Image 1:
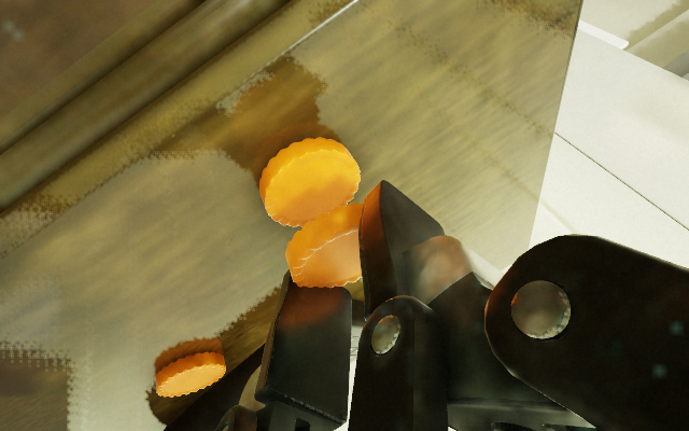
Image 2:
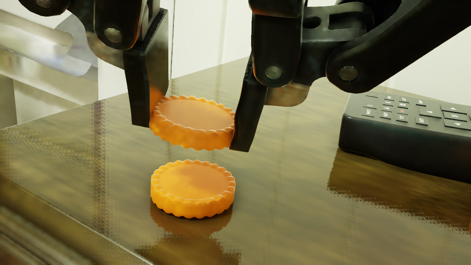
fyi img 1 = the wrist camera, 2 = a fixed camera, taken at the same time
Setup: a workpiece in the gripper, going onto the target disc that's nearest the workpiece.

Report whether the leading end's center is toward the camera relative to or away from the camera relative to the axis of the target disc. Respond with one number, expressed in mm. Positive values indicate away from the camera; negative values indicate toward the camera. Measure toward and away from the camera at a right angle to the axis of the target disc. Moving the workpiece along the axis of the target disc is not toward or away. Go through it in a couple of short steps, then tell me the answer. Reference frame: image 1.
Image 1: leading end at (342, 238), target disc at (315, 192)
Image 2: leading end at (193, 129), target disc at (193, 178)
Let g be the gap along the axis, d the offset away from image 1's camera, and s the offset to the right in image 1
s ≈ 0.5 mm
In image 1 it looks 14.5 mm out along the axis: 0.75 g + 0.66 d = 14.5
In image 2 it looks -1.4 mm across the axis (right is positive): 0.69 d - 0.72 s = -1.4
Solving: g = 20.7 mm, d = -1.5 mm
Answer: -1.5
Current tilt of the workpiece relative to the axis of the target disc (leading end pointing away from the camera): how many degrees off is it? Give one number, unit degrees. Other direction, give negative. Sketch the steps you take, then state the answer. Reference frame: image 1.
Leading end at (342, 238)
10 mm back along its center line: (355, 270)
If it were straight, that would be at (358, 267)
The difference has a component of 1.1 px away from the camera
At about 1.76 px/mm, that's 1.1 / 1.76 = 0.6 mm
Its rear end leans asin(0.6 / 10) = 3° that way, so its leading end points toward the camera
Answer: -3
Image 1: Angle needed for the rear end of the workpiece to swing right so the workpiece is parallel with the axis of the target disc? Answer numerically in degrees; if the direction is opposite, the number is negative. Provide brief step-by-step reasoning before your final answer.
Leading end at (342, 238)
10 mm back along its center line: (355, 270)
If it were straight, that would be at (358, 267)
The difference has a component of 3.3 px left
At about 3.91 px/mm, that's 3.3 / 3.91 = 0.8 mm
Its rear end leans asin(0.8 / 10) = 5° that way, so its leading end points right
Answer: 5
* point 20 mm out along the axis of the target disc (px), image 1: (341, 240)
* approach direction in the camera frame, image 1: [-0.41, -0.70, 0.58]
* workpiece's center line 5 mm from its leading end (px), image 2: (195, 117)
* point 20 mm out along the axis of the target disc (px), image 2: (197, 130)
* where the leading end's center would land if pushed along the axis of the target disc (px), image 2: (190, 179)
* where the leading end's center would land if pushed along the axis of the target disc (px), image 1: (315, 189)
